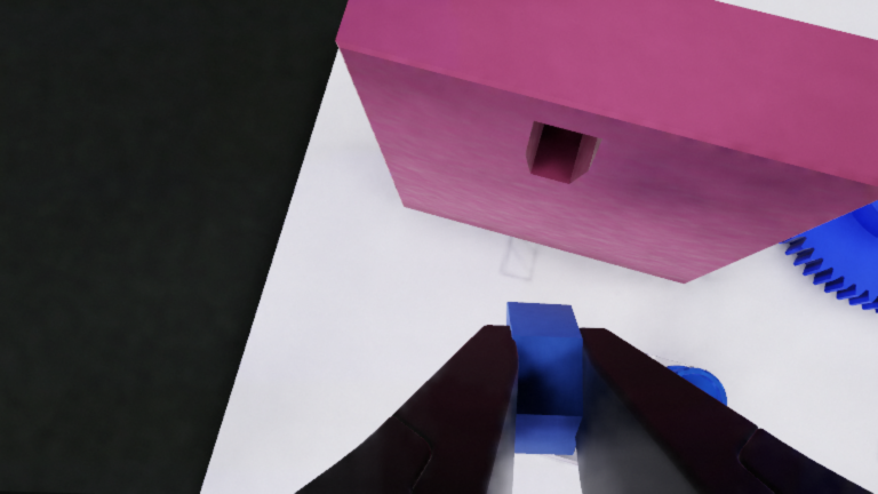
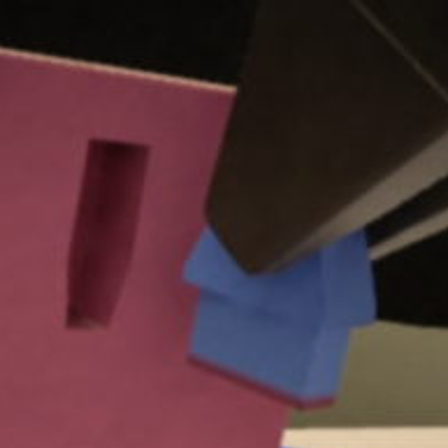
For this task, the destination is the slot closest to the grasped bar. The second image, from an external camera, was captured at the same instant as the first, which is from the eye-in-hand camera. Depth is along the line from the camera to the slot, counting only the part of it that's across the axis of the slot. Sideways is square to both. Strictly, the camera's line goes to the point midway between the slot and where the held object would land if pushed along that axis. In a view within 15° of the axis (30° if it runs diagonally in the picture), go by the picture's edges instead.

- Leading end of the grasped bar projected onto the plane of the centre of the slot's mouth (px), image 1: (578, 156)
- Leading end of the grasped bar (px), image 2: (210, 258)
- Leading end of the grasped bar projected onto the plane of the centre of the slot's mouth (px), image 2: (124, 217)
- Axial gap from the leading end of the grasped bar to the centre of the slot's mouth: 22.4 mm
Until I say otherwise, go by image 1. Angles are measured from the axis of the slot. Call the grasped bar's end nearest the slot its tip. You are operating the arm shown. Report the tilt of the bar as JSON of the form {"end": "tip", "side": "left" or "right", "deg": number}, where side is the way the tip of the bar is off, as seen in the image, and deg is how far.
{"end": "tip", "side": "left", "deg": 15}
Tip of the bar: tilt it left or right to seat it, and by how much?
Right by 15°
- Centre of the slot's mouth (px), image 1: (558, 157)
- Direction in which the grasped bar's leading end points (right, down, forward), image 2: [-0.66, -0.28, 0.70]
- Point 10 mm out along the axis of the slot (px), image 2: (138, 255)
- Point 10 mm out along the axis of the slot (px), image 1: (541, 219)
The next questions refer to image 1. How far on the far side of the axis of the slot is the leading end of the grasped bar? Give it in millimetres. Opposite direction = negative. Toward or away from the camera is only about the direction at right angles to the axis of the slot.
-3.0
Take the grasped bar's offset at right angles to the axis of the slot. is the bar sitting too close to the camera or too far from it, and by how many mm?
too close to the camera, 3.0 mm
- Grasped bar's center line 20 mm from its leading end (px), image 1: (539, 444)
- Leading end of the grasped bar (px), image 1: (539, 301)
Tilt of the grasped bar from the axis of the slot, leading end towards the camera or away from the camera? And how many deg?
Away, 1 degree
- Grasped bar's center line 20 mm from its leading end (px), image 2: (343, 300)
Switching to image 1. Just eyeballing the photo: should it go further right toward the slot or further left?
It should go further left.
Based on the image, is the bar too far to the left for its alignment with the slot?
No
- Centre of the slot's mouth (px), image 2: (104, 237)
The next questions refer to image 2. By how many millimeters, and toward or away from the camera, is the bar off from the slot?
1.6 mm away from the camera.
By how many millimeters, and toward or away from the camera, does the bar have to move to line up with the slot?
1.6 mm toward the camera.
